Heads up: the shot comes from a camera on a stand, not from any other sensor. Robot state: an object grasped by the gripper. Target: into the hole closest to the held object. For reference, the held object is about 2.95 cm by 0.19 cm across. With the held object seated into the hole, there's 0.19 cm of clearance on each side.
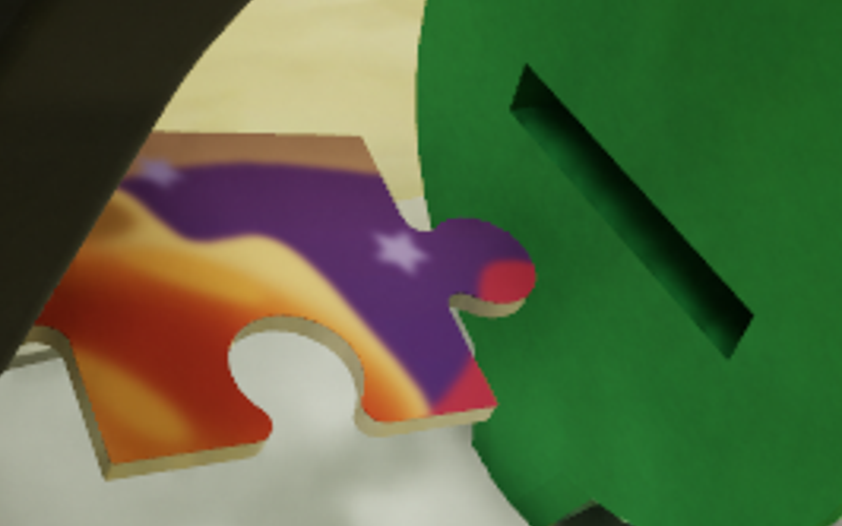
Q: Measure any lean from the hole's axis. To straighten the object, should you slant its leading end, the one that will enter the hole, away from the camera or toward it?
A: toward
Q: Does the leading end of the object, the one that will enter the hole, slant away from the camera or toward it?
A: away
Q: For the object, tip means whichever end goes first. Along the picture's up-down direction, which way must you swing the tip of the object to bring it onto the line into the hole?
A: Upward
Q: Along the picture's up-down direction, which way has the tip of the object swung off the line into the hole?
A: Downward
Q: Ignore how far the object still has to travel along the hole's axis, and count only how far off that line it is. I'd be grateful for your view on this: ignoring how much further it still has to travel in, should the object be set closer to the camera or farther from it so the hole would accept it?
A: closer
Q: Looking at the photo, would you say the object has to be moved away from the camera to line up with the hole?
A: No
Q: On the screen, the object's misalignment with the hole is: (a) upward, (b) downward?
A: (b) downward
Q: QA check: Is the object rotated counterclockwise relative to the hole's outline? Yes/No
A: No
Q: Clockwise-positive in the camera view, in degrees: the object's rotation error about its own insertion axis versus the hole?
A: 5°
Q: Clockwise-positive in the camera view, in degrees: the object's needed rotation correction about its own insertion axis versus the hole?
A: -5°
